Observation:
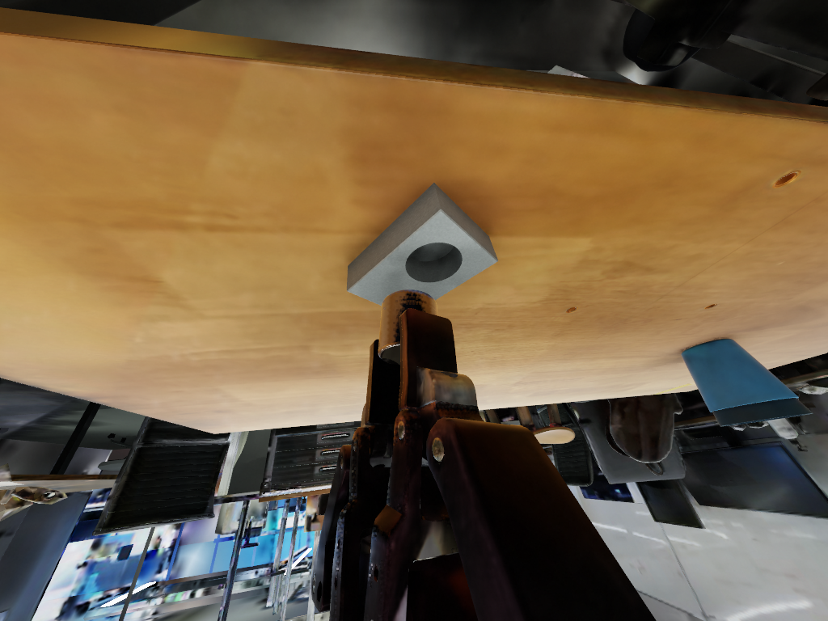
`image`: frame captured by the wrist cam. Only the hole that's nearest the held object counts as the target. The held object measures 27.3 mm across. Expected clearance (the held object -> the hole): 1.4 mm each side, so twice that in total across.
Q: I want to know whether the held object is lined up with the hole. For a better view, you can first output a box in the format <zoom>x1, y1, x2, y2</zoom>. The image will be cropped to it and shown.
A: <zoom>360, 190, 540, 370</zoom>
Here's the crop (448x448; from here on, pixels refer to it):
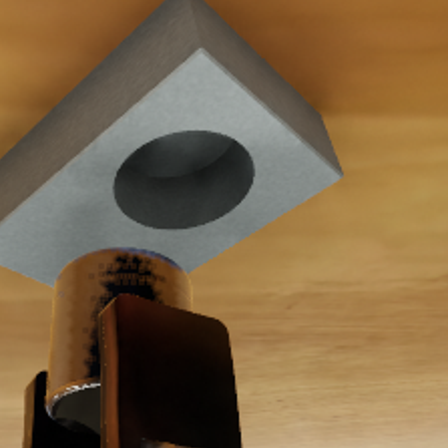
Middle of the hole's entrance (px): [183, 184]
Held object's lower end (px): [123, 282]
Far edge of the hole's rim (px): [187, 228]
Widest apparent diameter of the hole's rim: 143 px
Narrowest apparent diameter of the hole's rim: 96 px
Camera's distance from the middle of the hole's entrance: 13.7 cm
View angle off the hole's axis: 48 degrees
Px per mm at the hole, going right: 4.7

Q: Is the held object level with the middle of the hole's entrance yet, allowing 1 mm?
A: No
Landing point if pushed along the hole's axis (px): [114, 206]

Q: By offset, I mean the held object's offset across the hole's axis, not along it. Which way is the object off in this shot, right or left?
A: It's off to the left.

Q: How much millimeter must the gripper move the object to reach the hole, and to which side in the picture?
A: 15 mm to the right

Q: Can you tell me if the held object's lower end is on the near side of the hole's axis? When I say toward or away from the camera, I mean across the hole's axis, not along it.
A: No

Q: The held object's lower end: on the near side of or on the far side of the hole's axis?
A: Far side

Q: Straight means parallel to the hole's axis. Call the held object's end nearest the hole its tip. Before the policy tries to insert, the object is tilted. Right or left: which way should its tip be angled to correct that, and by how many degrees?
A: Left, 6 degrees

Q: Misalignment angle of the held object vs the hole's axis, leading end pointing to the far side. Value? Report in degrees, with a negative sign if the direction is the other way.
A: 0
